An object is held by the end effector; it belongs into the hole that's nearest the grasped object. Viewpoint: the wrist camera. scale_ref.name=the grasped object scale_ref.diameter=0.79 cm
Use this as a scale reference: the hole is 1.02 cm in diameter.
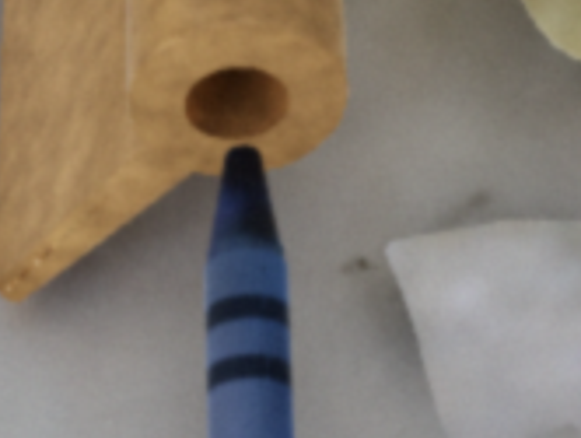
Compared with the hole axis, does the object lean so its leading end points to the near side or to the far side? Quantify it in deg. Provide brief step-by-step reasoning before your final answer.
If it were straight, the object would be seen about 49° from end-on
It's seen about 60° from end-on
Its tail end leans 60 - 49 = 11° to the far side, so its leading end points to the near side
Final answer: Near side, 11 degrees

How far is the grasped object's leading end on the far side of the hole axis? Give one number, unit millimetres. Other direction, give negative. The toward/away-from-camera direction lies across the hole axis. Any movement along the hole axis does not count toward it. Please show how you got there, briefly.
Leading end at (242, 151), hole at (236, 104)
Gap along the axis ≈ 6.3 mm
Pushed straight in, it lands at (241, 101)
Its miss has a component of 2.0 px to the near side
Scale that way ≈ 7.07 px/mm
Offset = 2.0 / 7.07 = 0.3 mm
Final answer: -0.3
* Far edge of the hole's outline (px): (237, 139)
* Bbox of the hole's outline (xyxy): [184, 67, 289, 139]
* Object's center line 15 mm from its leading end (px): (246, 293)
